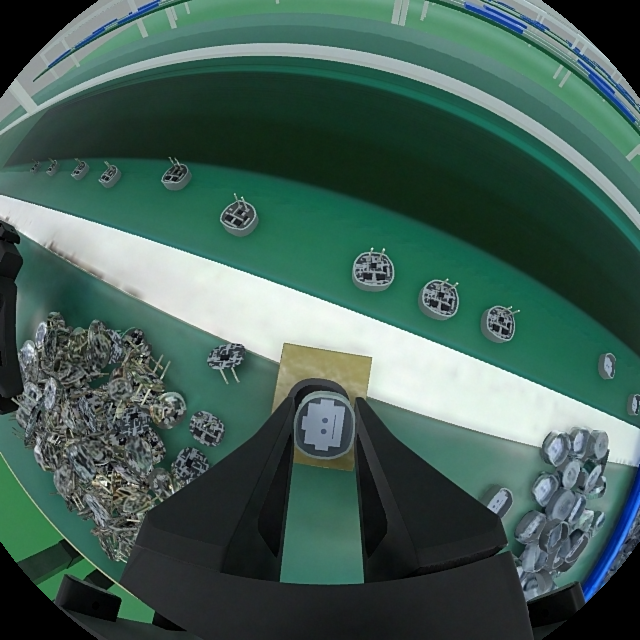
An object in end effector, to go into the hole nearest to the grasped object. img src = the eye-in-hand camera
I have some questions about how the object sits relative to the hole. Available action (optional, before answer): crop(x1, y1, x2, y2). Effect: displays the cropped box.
crop(260, 350, 380, 470)
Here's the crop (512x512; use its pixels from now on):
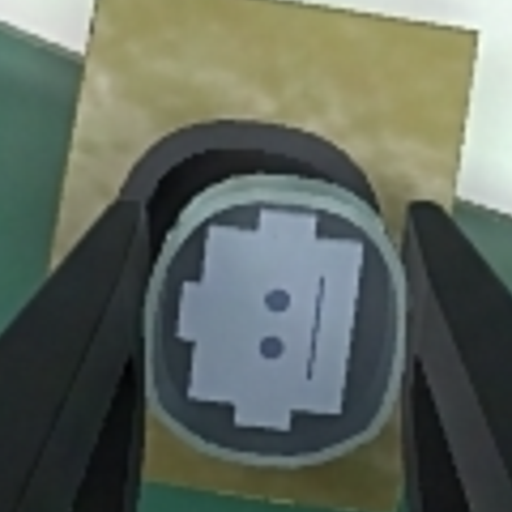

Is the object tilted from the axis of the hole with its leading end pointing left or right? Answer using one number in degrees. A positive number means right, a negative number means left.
1

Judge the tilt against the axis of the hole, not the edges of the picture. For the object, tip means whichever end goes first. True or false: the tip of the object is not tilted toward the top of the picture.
False

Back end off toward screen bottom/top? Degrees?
Toward screen bottom, 7°

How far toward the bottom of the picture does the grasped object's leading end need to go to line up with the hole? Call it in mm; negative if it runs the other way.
0.0

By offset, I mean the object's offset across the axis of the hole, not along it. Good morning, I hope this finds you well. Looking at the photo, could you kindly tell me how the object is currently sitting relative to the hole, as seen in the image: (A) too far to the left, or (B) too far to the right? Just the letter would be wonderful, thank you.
B

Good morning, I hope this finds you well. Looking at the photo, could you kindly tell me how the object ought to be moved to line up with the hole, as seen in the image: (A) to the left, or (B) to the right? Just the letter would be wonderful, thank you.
A

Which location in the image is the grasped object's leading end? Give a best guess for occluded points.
(275, 307)

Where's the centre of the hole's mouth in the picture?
(242, 276)

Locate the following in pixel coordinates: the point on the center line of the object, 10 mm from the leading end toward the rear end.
(274, 335)

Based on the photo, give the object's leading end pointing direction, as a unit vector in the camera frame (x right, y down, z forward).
[0.02, 0.10, 0.99]

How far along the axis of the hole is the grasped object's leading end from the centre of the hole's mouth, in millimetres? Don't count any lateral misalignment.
Hard to tell from nearly end-on: roughly 11 to 26 mm. A side view would help.

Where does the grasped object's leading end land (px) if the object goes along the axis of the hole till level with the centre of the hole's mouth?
(272, 276)

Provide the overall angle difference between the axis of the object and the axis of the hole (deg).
7°
